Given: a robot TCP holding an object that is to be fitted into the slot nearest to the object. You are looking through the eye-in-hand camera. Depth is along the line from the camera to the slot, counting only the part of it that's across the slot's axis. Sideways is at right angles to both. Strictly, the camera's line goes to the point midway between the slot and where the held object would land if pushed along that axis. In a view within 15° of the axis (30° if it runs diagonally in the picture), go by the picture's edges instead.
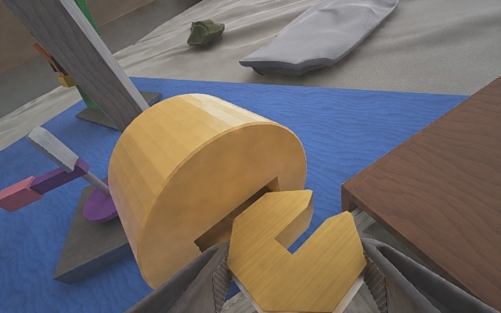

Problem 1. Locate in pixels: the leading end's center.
(253, 215)
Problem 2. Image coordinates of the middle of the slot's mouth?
(243, 216)
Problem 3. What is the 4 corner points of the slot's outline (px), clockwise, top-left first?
(193, 241), (277, 175), (281, 196), (206, 259)
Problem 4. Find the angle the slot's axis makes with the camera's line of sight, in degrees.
55°
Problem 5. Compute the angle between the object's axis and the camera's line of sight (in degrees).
57°
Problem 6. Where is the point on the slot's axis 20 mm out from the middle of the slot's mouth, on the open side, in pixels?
(274, 246)
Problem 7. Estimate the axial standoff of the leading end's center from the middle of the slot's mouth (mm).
4.4 mm
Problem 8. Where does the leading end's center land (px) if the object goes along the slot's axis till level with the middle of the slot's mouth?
(247, 209)
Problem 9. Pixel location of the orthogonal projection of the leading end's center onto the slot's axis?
(249, 222)
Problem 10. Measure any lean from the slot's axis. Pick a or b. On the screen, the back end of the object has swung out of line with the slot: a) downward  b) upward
b
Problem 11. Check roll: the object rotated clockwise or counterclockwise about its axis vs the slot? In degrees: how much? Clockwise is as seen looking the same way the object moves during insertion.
clockwise, 2°
